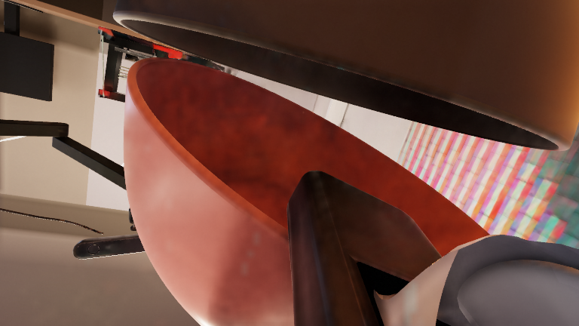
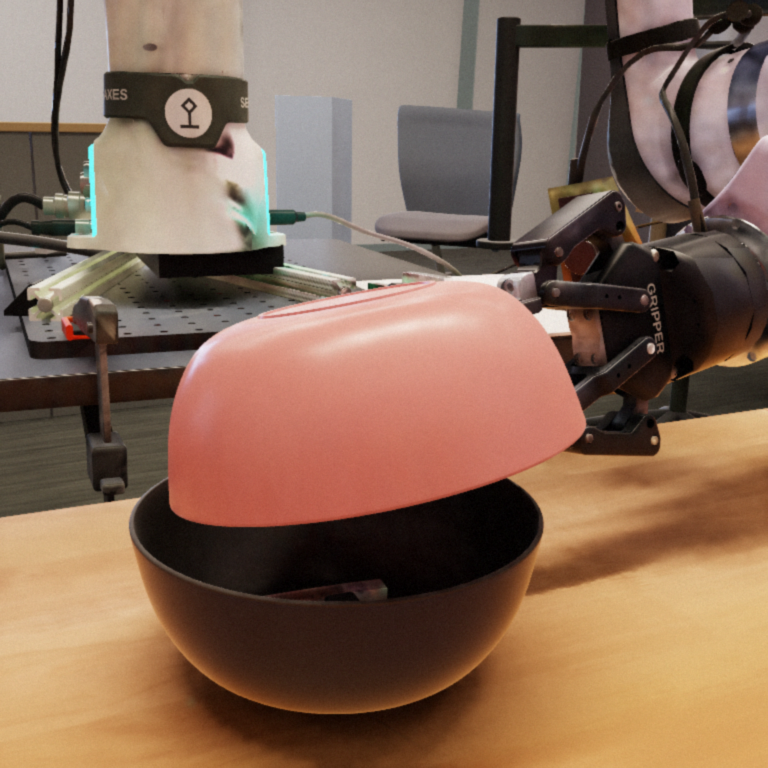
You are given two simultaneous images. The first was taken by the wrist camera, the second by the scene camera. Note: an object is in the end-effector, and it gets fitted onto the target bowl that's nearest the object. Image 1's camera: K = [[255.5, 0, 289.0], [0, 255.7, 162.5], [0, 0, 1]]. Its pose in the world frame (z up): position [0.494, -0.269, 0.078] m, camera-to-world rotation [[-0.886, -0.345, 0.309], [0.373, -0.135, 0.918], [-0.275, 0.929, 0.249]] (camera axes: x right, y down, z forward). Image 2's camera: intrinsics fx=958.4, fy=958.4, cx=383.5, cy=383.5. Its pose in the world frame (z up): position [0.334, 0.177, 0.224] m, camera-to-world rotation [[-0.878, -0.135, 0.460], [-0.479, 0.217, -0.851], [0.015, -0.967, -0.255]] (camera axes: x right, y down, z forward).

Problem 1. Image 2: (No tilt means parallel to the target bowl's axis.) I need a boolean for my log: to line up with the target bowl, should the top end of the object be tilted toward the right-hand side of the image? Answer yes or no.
yes
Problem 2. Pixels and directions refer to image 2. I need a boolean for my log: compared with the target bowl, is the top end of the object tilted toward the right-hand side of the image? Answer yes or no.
no
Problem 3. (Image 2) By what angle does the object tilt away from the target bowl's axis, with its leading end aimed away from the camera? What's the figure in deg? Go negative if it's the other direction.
-6.6
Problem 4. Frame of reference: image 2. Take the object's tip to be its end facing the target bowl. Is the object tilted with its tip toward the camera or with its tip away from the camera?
It's tilted 6.6° with its tip toward the camera.
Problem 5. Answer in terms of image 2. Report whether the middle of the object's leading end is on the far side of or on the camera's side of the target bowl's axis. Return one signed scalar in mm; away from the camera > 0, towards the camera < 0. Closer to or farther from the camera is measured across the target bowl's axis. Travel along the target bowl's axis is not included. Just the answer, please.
-2.5
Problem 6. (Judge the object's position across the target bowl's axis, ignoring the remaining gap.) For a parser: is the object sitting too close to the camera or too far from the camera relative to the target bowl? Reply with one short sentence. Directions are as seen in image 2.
It is too close to the camera.
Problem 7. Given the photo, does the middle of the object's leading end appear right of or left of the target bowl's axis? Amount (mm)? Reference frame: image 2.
16.0 mm right
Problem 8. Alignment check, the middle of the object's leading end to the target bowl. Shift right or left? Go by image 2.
left
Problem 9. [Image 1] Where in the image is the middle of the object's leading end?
(338, 148)
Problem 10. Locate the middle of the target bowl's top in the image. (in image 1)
(326, 91)
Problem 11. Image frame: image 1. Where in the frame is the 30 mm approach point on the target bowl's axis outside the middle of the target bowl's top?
(308, 149)
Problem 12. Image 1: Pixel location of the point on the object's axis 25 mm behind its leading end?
(311, 190)
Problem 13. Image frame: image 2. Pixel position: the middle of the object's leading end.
(377, 455)
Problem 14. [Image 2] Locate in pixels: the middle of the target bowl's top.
(338, 506)
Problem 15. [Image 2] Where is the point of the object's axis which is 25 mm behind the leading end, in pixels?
(366, 396)
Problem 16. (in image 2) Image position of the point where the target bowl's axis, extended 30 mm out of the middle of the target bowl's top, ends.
(338, 438)
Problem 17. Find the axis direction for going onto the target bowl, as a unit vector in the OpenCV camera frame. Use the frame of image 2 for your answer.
[-0.02, 0.97, 0.25]
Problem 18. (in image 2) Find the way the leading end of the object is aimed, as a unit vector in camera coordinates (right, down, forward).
[0.19, 0.97, 0.15]
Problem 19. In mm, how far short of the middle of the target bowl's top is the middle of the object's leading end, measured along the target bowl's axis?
23.4 mm
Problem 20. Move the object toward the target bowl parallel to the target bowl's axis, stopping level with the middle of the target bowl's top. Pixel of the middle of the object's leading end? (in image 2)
(376, 509)
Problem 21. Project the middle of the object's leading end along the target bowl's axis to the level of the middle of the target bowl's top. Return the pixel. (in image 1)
(355, 98)
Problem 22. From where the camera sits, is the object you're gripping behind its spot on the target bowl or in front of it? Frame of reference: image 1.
In front
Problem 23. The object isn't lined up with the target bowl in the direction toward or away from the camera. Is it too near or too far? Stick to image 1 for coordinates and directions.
Too near
